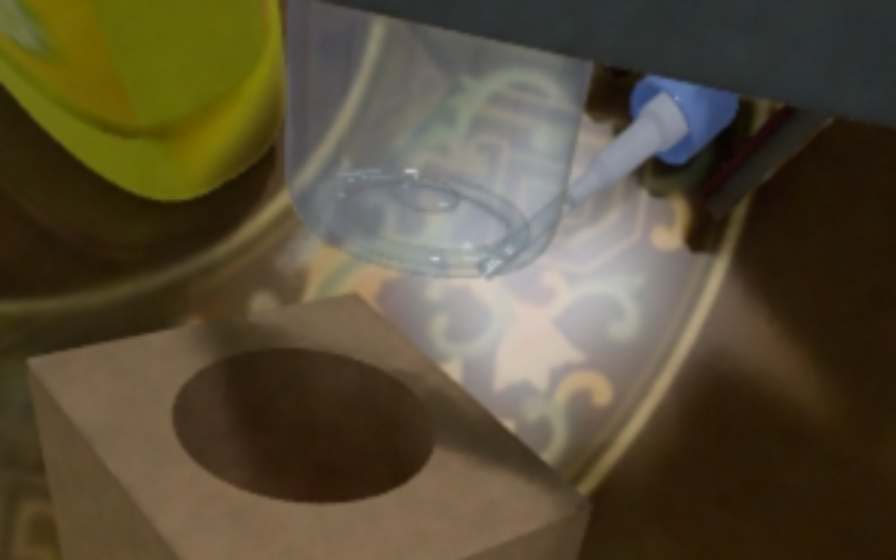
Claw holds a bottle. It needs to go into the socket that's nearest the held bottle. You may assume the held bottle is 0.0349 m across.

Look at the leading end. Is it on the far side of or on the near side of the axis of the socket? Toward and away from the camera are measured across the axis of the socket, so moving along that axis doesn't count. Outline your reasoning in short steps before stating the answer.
Leading end at [422, 224], socket at [307, 419]
Gap along the axis ≈ 26.2 mm
Pushed straight in, it lands at [401, 395]
Its miss has a component of 35.8 px to the far side
Scale that way ≈ 4.04 px/mm
Offset = 35.8 / 4.04 = 8.9 mm
Answer: Far side

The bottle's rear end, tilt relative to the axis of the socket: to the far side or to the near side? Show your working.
If it were straight, the bottle would be seen about 65° from end-on
It's seen about 68° from end-on
Its rear end leans 68 - 65 = 3° to the far side, so its leading end points to the near side
Answer: Far side
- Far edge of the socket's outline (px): [317, 350]
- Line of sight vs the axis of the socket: 54°
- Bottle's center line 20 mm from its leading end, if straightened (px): [443, 54]
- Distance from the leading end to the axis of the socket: 15.7 mm
